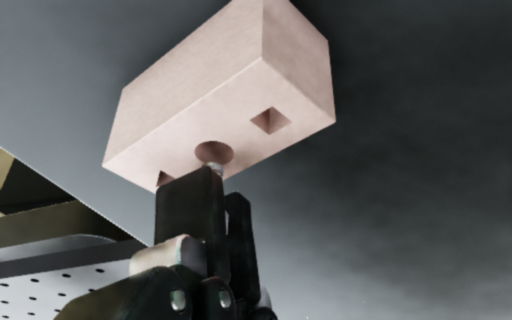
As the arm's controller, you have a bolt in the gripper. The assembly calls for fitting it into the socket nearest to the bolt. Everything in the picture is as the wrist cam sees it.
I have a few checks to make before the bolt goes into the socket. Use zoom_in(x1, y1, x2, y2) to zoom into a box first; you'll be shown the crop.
zoom_in(160, 120, 260, 220)
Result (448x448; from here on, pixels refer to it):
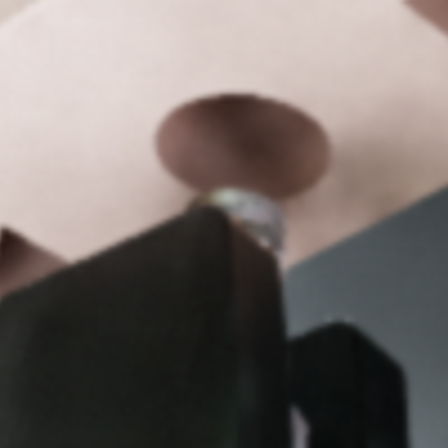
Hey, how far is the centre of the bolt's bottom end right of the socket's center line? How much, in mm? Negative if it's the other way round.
-0.1
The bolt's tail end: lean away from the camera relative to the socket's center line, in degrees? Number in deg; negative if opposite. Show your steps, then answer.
If it were straight, the bolt would be seen about 55° from end-on
It's seen about 58° from end-on
Its tail end leans 58 - 55 = 3° away from the camera, so its leading end points towards the camera
Answer: 3
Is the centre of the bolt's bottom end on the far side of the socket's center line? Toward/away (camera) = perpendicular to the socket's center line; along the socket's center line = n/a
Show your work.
Leading end at x=236, y=218, socket at x=243, y=149
Gap along the axis ≈ 1.7 mm
Pushed straight in, it lands at x=237, y=200
Its miss has a component of 50.7 px away from the camera
Scale that way ≈ 7.93 px/mm
Offset = 50.7 / 7.93 = 6.4 mm
Answer: yes
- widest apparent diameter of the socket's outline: 181 px
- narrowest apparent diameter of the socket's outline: 108 px
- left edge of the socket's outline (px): x=153, y=140
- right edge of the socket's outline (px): x=333, y=158
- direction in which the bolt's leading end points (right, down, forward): [0.02, -0.84, 0.55]
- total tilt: 3°
